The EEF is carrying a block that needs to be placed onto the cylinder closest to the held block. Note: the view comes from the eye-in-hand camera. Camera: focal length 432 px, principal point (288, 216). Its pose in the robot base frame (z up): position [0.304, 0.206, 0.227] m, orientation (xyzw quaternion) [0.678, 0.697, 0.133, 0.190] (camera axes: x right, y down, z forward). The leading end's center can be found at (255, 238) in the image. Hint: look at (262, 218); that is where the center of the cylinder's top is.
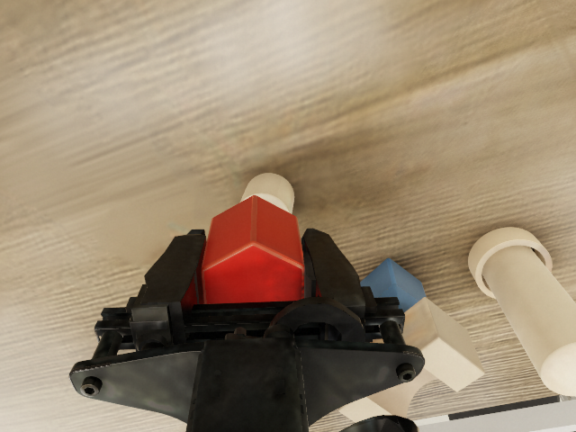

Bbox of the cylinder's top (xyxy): [235, 193, 290, 242]
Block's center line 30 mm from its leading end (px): (254, 277)
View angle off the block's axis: 31 degrees
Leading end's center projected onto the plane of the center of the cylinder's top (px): (263, 212)

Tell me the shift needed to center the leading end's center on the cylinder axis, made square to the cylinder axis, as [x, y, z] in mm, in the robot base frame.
[3.9, -0.3, 0.0]

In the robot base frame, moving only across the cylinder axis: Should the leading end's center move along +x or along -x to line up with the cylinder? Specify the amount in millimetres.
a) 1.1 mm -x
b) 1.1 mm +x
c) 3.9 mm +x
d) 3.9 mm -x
c

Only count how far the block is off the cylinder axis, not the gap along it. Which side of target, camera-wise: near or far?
Near.

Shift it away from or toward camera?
Away

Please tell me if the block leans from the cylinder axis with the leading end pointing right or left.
Left

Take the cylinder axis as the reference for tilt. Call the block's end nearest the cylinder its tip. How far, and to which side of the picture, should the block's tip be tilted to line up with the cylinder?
8° to the right

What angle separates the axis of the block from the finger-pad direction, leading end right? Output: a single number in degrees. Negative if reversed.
0

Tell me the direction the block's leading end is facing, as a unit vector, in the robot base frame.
[-0.03, -0.14, -0.99]
